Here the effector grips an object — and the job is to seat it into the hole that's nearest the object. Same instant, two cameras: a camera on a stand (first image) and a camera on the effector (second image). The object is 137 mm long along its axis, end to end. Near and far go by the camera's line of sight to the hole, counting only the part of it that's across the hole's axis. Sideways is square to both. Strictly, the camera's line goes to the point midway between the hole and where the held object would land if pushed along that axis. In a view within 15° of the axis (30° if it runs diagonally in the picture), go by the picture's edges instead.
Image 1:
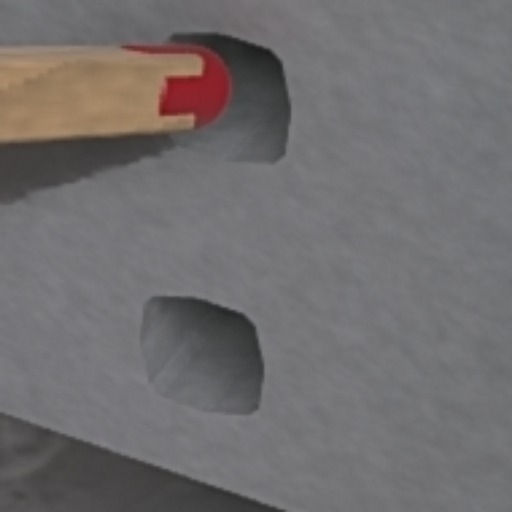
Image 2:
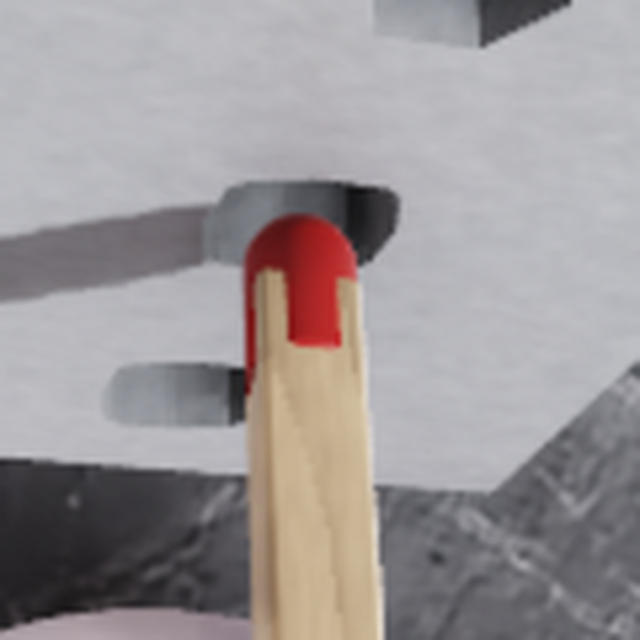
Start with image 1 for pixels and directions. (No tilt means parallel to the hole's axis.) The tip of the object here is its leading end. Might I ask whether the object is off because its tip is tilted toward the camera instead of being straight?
No
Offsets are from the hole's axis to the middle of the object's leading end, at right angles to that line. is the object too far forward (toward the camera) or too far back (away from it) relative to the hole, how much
too far forward, 1.0 mm
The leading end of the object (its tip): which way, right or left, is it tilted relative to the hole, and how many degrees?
Right, 20°
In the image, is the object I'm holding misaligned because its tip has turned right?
Yes
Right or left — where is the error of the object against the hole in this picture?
Left
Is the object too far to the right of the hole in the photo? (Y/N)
N
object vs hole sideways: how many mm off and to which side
1.7 mm, left
